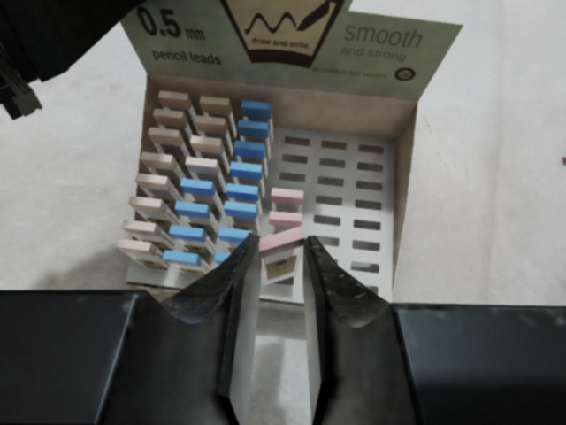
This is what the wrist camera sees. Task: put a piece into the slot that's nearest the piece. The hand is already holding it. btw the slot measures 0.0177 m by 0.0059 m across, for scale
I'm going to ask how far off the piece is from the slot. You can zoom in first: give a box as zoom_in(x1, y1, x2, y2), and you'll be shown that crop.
zoom_in(240, 210, 340, 310)
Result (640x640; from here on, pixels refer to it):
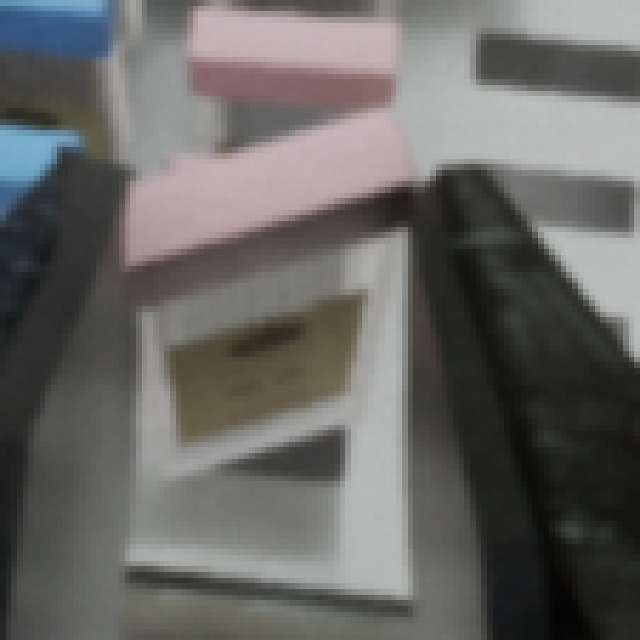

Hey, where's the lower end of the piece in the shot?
(254, 423)

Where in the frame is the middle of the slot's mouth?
(256, 444)

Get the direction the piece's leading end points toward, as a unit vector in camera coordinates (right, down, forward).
[-0.01, 0.34, 0.94]

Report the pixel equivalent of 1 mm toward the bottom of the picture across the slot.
10.3

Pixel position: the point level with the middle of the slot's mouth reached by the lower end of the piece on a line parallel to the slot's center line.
(257, 478)

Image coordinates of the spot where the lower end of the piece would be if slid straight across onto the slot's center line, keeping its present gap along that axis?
(253, 386)

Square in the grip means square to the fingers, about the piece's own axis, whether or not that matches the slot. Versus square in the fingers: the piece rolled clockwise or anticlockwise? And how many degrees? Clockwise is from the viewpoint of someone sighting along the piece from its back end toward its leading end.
Anticlockwise, 18.6°

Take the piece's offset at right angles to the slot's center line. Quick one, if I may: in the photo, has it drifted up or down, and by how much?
Down, 3.2 mm

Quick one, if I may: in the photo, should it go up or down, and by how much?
Up, 3.2 mm

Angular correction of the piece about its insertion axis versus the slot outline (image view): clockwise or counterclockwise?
clockwise

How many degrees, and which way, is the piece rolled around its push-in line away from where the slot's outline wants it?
24.6° counterclockwise.
